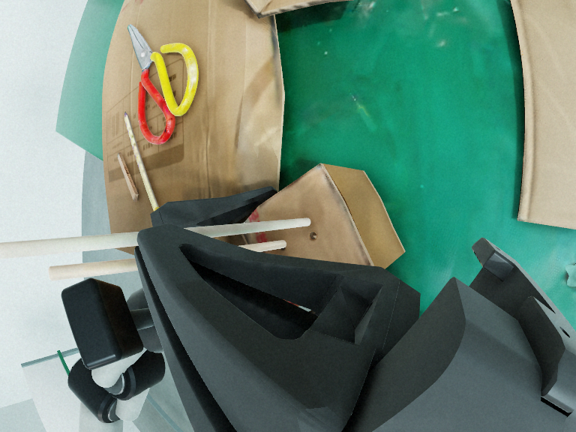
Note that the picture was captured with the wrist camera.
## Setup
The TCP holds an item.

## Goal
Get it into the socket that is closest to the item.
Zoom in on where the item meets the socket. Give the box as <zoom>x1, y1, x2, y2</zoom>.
<zoom>240, 180, 340, 280</zoom>
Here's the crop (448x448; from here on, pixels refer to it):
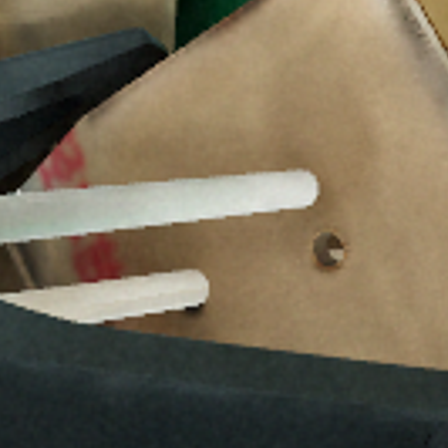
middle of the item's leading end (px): [305, 187]
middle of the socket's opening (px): [328, 249]
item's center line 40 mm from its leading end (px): [98, 209]
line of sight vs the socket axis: 29.7°
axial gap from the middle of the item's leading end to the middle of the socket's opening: 0.6 mm
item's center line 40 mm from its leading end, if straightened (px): [118, 225]
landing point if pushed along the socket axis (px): [308, 187]
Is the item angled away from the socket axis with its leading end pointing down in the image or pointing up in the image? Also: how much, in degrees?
down, 3.1°
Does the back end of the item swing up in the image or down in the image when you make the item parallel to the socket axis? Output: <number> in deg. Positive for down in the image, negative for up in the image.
3.1
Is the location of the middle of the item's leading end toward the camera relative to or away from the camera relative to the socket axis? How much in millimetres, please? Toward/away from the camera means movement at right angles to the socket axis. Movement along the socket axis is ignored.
away, 0.7 mm
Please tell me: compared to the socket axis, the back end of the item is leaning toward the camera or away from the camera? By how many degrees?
away, 3.1°
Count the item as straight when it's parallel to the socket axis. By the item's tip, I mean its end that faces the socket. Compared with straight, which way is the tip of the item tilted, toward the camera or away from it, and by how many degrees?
Toward the camera, 3.1°
